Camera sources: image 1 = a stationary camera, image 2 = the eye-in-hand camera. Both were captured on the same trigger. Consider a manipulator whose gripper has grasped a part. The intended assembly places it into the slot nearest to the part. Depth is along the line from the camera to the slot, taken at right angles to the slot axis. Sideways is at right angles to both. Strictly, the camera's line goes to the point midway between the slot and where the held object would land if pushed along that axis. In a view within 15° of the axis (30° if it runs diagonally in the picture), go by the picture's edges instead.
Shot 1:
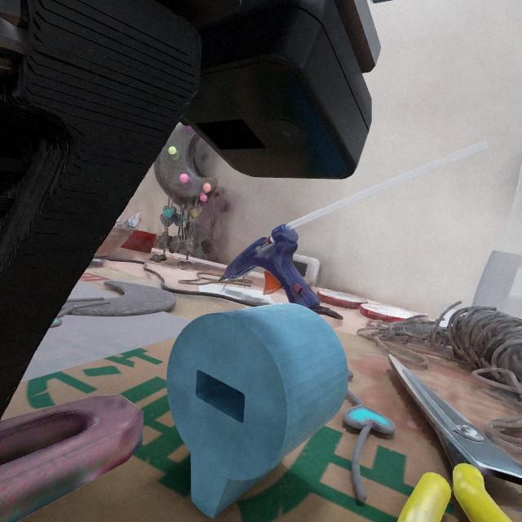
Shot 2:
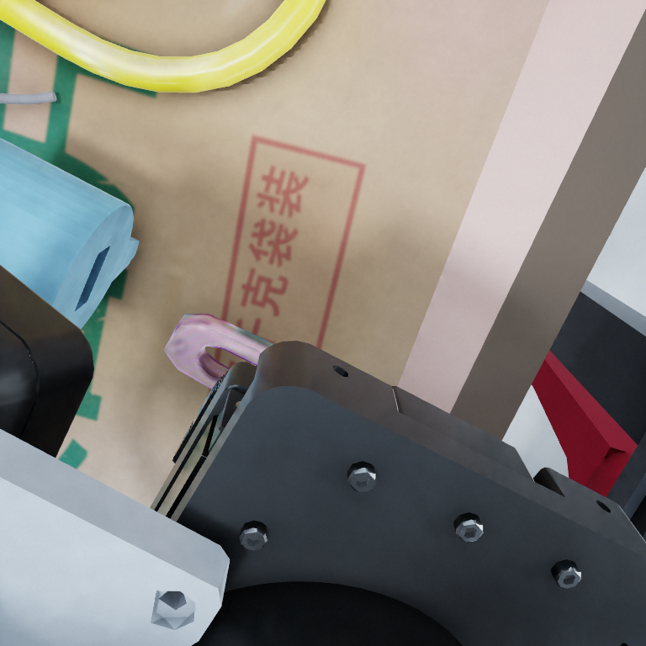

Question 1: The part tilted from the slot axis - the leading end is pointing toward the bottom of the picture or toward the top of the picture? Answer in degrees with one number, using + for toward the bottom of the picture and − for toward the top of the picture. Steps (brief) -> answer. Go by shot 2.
Leading end at (174, 331)
10 mm back along its center line: (204, 347)
If it were straight, that would be at (204, 346)
The difference has a component of 0.6 px toward the bottom of the picture
At about 3.37 px/mm, that's 0.6 / 3.37 = 0.2 mm
Its tail end leans asin(0.2 / 10) = 1° that way, so its leading end points toward the top of the picture
Final answer: -1
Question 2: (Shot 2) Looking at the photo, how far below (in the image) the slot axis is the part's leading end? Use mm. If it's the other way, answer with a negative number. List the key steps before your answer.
Leading end at (174, 331), slot at (92, 278)
Gap along the axis ≈ 28.0 mm
Pushed straight in, it lands at (86, 288)
Its miss has a component of 11.3 px toward the bottom of the picture
Scale that way ≈ 3.45 px/mm
Offset = 11.3 / 3.45 = 3.3 mm
Final answer: +3.3
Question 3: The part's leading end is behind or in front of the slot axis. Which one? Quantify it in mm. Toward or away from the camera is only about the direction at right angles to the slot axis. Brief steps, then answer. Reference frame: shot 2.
Shot 2: leading end at (174, 331), slot at (92, 278)
Shot 1: leading end at (132, 416), slot at (219, 395)
Let g be the gap along the axis, d the offset away from shot 2's camera, and s the offset downward in shot 2
s ≈ 3.3 mm
In shot 2 it looks 27.0 mm out along the axis: 0.97 g + 0.24 d = 27.0
In shot 1 it looks -3.2 mm across the axis (down is positive): 0.46 d - 0.89 s = -3.2
Solving: g = 28.0 mm, d = -0.6 mm
Final answer: 0.6 mm in front
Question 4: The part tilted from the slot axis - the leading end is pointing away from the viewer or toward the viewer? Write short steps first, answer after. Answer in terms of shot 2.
If it were straight, the part would be seen about 85° from end-on
It's seen about 87° from end-on
Its tail end leans 87 - 85 = 2° away from the viewer, so its leading end points toward the viewer
Final answer: Toward
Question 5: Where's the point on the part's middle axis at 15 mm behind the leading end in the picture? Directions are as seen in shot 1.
(67, 442)
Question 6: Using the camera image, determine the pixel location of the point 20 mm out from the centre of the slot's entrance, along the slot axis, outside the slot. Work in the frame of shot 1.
(165, 417)
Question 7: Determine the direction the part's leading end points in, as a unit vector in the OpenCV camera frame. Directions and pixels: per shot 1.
[0.61, -0.01, 0.79]
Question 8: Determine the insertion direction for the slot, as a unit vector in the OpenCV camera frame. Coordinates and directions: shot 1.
[0.58, 0.01, 0.81]
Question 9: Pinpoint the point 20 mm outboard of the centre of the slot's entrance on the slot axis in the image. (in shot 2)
(155, 309)
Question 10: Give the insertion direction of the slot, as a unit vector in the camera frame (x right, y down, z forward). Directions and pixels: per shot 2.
[-0.88, -0.45, -0.12]
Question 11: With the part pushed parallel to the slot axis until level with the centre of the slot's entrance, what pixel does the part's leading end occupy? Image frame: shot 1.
(213, 385)
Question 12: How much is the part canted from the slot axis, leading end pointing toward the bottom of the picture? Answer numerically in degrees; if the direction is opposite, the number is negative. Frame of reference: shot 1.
0
